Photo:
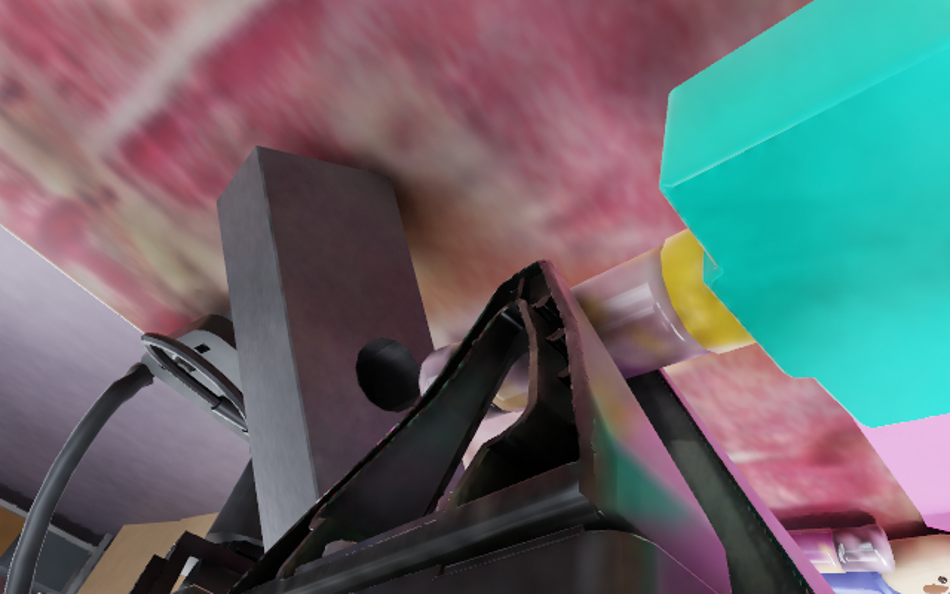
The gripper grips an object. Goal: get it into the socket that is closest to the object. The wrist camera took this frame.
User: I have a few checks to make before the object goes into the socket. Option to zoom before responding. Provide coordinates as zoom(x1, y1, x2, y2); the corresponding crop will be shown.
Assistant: zoom(210, 64, 740, 594)
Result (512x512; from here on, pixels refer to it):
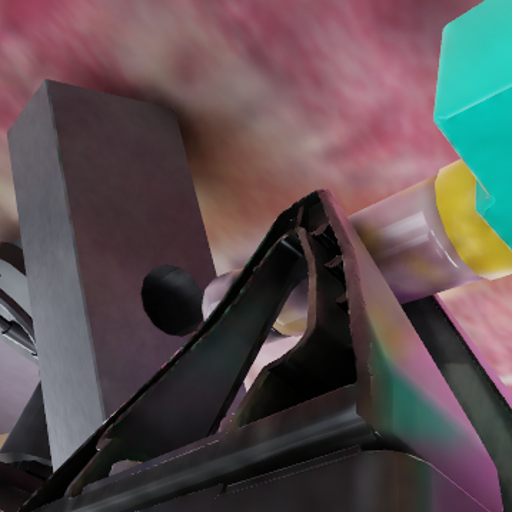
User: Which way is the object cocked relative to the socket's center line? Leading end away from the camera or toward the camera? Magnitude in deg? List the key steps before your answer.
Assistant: If it were straight, the object would be seen about 44° from end-on
It's seen about 42° from end-on
Its rear end leans 44 - 42 = 2° toward the camera, so its leading end points away from the camera
=> Away, 2 deg
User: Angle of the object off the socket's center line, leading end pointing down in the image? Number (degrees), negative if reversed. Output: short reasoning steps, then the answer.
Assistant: Leading end at (231, 315)
50 mm back along its center line: (388, 253)
If it were straight, that would be at (386, 239)
The difference has a component of 13.1 px down in the image
At about 5.05 px/mm, that's 13.1 / 5.05 = 2.6 mm
Its rear end leans asin(2.6 / 50) = 3° that way, so its leading end points up in the image
=> -3
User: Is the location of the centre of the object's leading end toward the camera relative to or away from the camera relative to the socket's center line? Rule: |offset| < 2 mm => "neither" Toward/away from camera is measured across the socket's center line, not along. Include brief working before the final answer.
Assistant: Leading end at (231, 315), socket at (174, 299)
Gap along the axis ≈ 25.9 mm
Pushed straight in, it lands at (175, 342)
Its miss has a component of 18.6 px toward the camera
Scale that way ≈ 2.71 px/mm
Offset = 18.6 / 2.71 = 6.9 mm
=> Toward
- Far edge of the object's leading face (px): (255, 300)
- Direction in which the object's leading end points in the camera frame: [-0.66, 0.35, 0.66]
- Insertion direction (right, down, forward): [-0.66, 0.41, 0.63]
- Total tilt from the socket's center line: 4 deg
